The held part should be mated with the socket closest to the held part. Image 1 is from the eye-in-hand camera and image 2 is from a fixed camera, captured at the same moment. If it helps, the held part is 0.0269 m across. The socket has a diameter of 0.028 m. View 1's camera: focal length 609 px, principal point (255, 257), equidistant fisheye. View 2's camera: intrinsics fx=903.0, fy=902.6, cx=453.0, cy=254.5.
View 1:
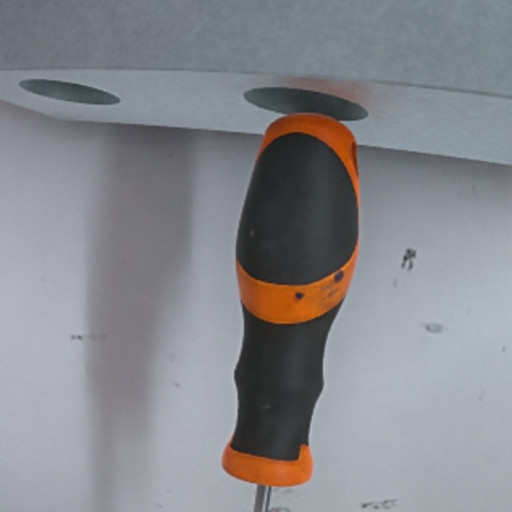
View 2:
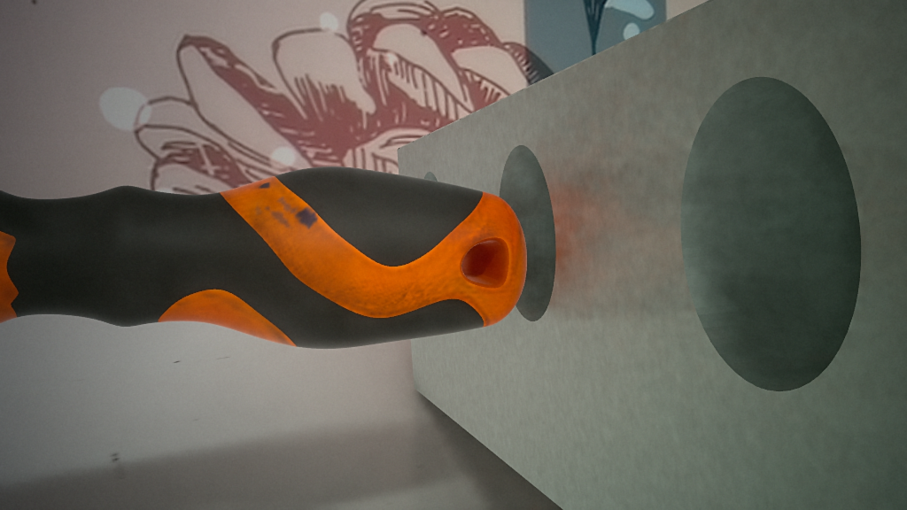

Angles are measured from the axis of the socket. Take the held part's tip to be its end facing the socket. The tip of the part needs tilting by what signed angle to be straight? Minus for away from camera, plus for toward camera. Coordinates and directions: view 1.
+5°
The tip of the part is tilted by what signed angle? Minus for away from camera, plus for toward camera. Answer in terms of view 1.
-5°
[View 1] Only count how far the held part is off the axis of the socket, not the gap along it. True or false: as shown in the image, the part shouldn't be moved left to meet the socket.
False
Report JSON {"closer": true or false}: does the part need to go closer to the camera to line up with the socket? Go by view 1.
{"closer": true}
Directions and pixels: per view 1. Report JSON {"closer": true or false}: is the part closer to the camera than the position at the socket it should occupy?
{"closer": false}
